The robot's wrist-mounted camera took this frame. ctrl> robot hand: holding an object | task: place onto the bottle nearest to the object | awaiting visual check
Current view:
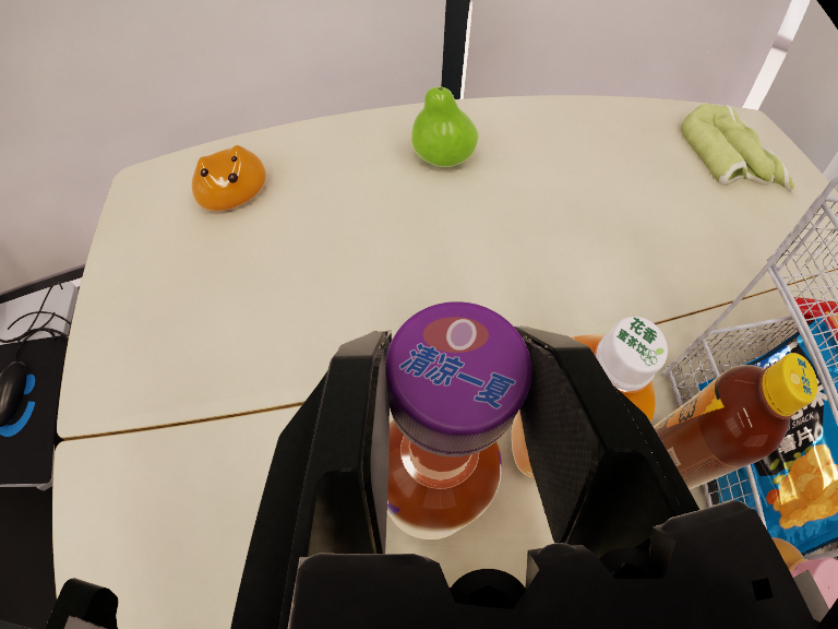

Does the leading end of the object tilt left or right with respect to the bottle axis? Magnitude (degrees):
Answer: Left, 0.8°
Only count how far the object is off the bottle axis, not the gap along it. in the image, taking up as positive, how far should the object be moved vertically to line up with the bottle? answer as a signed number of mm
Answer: +6 mm
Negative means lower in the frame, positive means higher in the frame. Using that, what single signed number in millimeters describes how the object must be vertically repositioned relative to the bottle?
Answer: +6 mm
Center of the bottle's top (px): (442, 439)
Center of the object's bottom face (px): (452, 395)
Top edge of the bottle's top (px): (441, 407)
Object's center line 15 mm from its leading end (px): (459, 368)
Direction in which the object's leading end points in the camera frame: [-0.01, 0.53, 0.85]
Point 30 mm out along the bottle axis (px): (447, 412)
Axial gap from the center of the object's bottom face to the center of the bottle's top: 60 mm
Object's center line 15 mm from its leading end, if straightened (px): (457, 367)
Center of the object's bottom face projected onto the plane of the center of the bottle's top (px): (440, 455)
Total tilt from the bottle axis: 0.9°
